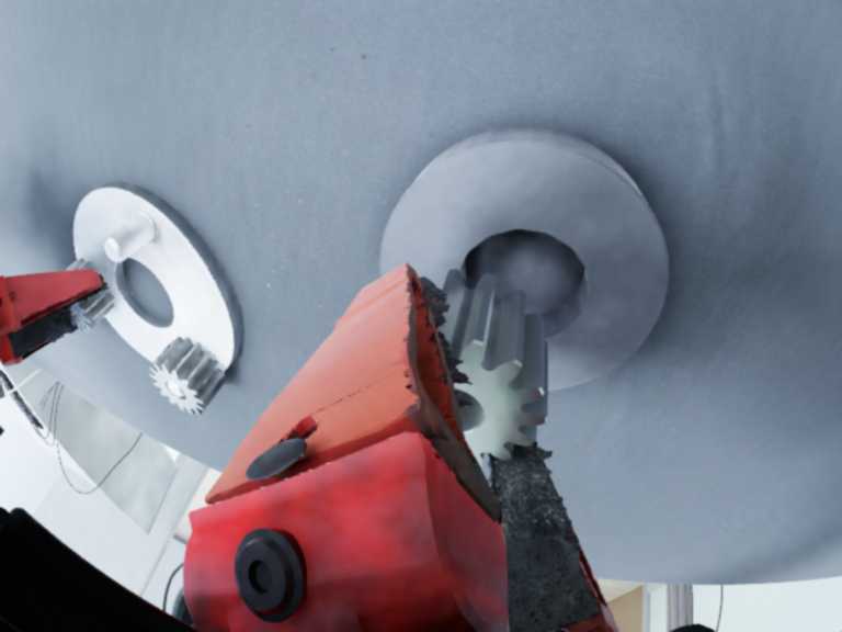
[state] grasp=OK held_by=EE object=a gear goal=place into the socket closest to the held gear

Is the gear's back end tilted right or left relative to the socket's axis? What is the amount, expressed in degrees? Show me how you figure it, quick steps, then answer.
Leading end at (465, 339)
10 mm back along its center line: (459, 365)
If it were straight, that would be at (459, 366)
The difference has a component of 0.5 px right
At about 4.1 px/mm, that's 0.5 / 4.1 = 0.1 mm
Its back end leans asin(0.1 / 10) = 1° that way, so its leading end points left
Answer: 1° right

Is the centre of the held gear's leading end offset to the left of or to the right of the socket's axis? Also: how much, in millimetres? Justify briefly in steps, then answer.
Leading end at (465, 339), socket at (522, 290)
Gap along the axis ≈ 33.7 mm
Pushed straight in, it lands at (481, 272)
Its miss has a component of 43.2 px left
Scale that way ≈ 3.05 px/mm
Offset = 43.2 / 3.05 = 14.2 mm
Answer: 14.2 mm left

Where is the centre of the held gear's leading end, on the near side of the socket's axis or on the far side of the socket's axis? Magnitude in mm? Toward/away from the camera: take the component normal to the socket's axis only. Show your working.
Leading end at (465, 339), socket at (522, 290)
Gap along the axis ≈ 33.7 mm
Pushed straight in, it lands at (481, 272)
Its miss has a component of 10.8 px to the near side
Scale that way ≈ 2.58 px/mm
Offset = 10.8 / 2.58 = 4.2 mm
Answer: 4.2 mm to the near side

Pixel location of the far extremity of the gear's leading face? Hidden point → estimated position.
(459, 394)

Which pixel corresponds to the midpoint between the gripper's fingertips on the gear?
(447, 376)

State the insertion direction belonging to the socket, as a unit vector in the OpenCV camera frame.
[0.24, -0.60, 0.76]

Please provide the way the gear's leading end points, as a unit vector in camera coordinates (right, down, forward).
[0.23, -0.58, 0.78]

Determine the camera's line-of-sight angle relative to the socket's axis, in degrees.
33

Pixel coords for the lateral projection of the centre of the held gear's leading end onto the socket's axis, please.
(516, 360)

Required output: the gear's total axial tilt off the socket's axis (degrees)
2
